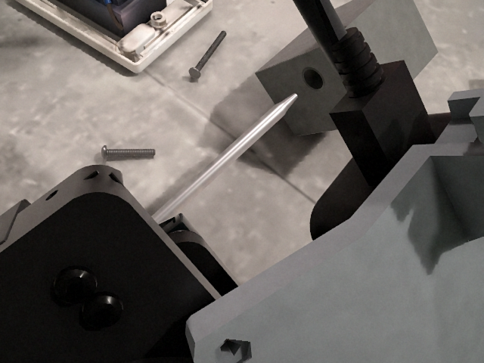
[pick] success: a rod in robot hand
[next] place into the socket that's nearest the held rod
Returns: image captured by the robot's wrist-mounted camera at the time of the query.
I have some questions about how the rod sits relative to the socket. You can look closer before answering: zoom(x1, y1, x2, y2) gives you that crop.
zoom(260, 50, 360, 150)
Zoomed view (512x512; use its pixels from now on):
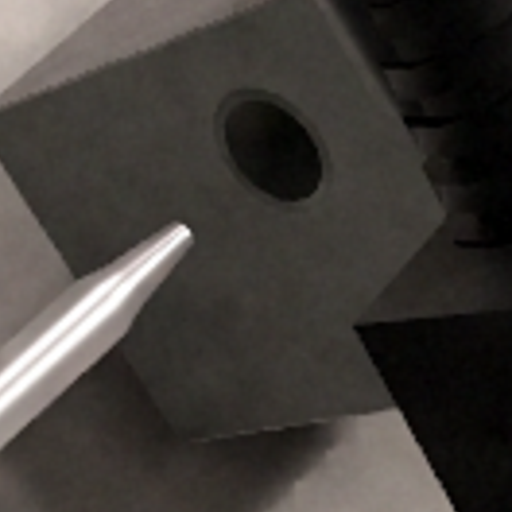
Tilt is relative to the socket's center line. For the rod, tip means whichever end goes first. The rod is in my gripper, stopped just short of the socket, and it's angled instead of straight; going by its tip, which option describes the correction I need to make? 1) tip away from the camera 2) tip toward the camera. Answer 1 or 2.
1
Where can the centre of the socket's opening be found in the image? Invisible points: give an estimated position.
(272,151)
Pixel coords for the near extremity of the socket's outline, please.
(301,123)
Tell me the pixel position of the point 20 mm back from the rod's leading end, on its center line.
(12,388)
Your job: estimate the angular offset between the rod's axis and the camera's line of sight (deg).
62°
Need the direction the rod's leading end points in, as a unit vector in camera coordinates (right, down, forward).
[0.70, -0.66, 0.27]
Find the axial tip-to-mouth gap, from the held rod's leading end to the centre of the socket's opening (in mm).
12.4 mm
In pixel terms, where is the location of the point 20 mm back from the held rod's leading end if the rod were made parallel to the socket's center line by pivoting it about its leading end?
(27,379)
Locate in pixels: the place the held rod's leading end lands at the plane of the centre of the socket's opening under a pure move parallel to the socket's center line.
(271,149)
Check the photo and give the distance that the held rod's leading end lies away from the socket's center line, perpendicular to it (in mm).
0.2 mm
